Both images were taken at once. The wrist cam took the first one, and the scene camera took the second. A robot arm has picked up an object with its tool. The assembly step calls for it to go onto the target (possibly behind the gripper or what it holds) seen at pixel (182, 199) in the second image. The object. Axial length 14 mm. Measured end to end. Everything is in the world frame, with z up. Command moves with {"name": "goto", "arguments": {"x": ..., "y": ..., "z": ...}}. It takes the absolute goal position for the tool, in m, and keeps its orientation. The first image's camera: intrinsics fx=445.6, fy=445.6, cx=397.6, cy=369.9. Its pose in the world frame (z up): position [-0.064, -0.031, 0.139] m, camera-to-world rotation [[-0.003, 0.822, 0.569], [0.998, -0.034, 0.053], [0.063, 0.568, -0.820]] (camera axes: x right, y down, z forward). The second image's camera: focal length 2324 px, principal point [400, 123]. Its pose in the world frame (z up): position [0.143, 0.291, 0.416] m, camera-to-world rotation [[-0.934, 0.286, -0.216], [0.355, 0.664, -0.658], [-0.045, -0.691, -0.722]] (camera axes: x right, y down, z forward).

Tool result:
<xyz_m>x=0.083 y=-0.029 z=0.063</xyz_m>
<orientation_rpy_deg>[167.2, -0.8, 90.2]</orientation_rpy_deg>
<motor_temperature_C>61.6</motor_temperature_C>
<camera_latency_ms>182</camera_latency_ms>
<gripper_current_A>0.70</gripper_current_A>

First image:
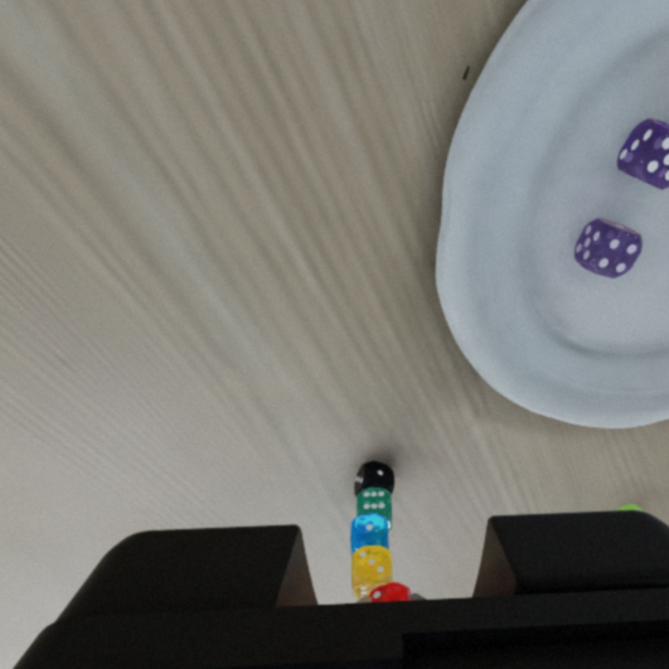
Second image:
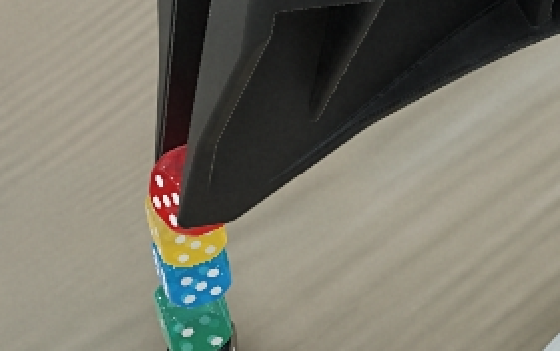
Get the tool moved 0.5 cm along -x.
{"name": "goto", "arguments": {"x": 0.078, "y": -0.029, "z": 0.063}}
